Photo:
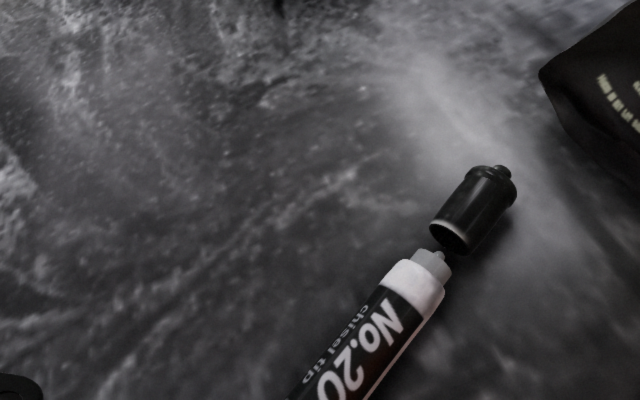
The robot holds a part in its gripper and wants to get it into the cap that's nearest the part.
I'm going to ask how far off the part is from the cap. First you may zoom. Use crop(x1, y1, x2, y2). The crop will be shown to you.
crop(310, 180, 520, 390)
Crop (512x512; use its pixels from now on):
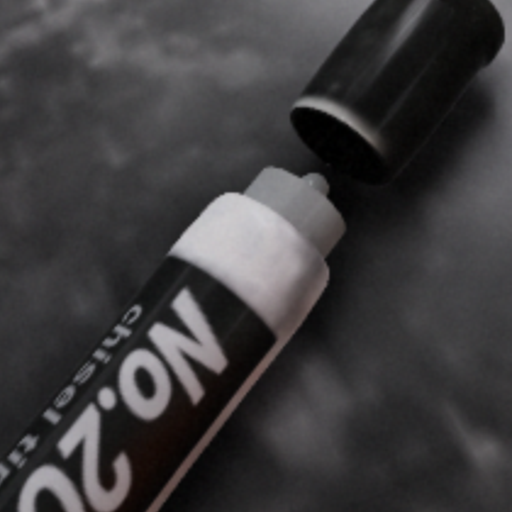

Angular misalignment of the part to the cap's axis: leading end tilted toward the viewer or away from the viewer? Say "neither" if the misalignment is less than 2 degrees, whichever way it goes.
neither

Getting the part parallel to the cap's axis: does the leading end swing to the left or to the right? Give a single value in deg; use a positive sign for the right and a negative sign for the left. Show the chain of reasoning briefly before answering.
Leading end at (321, 176)
50 mm back along its center line: (68, 496)
If it were straight, that would be at (70, 498)
The difference has a component of 2.9 px to the left
At about 9.11 px/mm, that's 2.9 / 9.11 = 0.3 mm
Its tail end leans asin(0.3 / 50) = 0° that way
So: 0

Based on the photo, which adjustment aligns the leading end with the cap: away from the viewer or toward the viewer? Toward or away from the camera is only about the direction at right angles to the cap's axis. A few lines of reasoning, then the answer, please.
Leading end at (321, 176), cap at (338, 146)
Gap along the axis ≈ 4.0 mm
Pushed straight in, it lands at (339, 154)
Its miss has a component of 5.0 px away from the viewer
Scale that way ≈ 3.0 px/mm
Offset = 5.0 / 3.0 = 1.7 mm
So: toward

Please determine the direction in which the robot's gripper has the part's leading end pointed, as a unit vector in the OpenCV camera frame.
[0.66, -0.69, 0.30]

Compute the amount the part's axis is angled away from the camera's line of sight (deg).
68 degrees

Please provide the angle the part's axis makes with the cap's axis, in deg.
1 degree
